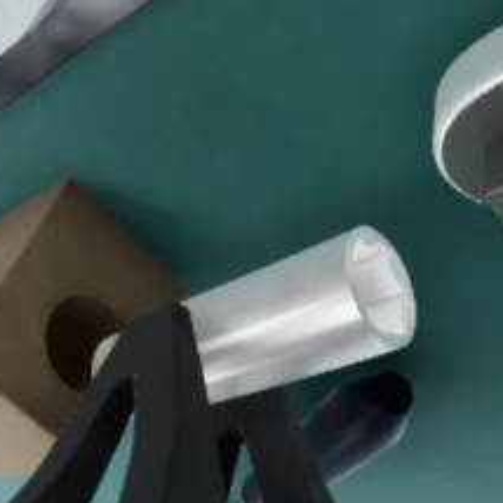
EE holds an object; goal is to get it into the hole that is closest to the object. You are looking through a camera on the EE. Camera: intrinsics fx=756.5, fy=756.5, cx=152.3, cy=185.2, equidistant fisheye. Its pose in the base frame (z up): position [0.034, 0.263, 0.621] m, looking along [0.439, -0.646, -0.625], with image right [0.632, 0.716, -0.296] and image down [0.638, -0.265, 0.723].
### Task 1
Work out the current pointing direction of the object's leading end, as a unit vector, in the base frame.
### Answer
[0.11, -0.99, 0.07]
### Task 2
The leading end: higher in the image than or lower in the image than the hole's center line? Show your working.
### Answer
Leading end at [123, 377], hole at [88, 344]
Gap along the axis ≈ 4.1 mm
Pushed straight in, it lands at [111, 379]
Its miss has a component of 39.6 px down in the image
Scale that way ≈ 4.65 px/mm
Offset = 39.6 / 4.65 = 8.5 mm
So: lower
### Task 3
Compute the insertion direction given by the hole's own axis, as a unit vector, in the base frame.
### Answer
[0.09, -1.00, 0.00]
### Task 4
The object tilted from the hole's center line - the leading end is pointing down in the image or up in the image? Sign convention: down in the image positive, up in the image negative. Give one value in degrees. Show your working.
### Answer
Leading end at [123, 377]
50 mm back along its center line: [313, 312]
If it were straight, that would be at [312, 331]
The difference has a component of 17.9 px up in the image
At about 5.95 px/mm, that's 17.9 / 5.95 = 3.0 mm
Its tail end leans asin(3.0 / 50) = 3° that way, so its leading end points down in the image
So: +3
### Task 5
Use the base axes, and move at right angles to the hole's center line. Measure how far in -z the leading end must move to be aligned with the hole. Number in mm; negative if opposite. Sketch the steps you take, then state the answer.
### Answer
Move down in the image ≈ -8.5 mm, along [0.67, 0.06, 0.74]
Move away from the camera ≈ -3.7 mm, along [0.73, 0.07, -0.68]
z: -8.5 × 0.74 + -3.7 × -0.68 = -3.8 mm
So: +3.8
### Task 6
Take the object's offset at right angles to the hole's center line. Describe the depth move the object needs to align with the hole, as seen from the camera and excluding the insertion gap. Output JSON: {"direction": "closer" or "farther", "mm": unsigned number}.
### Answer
{"direction": "closer", "mm": 3.7}
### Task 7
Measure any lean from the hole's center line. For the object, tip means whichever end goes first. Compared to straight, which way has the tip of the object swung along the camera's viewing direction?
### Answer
Toward the camera
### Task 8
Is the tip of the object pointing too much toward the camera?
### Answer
Yes
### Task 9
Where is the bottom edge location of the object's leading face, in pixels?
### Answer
[135, 417]
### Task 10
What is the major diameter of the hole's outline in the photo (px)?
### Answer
102 px
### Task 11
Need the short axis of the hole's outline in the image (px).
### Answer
80 px
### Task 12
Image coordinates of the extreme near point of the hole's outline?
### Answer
[47, 353]
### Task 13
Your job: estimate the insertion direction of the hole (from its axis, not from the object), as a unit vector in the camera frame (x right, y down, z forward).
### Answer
[-0.65, 0.32, 0.68]
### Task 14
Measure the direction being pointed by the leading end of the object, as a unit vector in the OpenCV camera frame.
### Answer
[-0.66, 0.38, 0.64]
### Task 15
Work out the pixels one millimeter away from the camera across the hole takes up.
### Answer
3.7
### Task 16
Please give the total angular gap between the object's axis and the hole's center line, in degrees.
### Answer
4°
